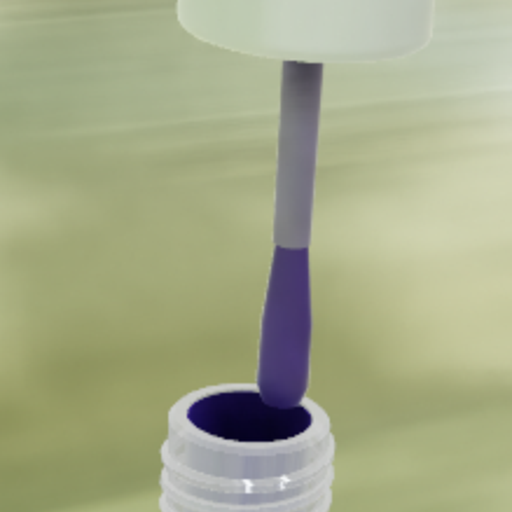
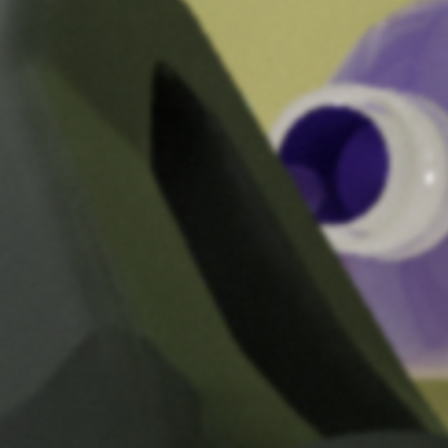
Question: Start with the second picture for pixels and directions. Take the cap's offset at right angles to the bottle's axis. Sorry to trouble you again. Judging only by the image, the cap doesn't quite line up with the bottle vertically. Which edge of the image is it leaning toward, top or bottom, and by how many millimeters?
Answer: Bottom, 2 mm
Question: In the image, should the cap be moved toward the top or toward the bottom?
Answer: Top
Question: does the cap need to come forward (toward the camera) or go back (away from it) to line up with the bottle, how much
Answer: forward, 1 mm
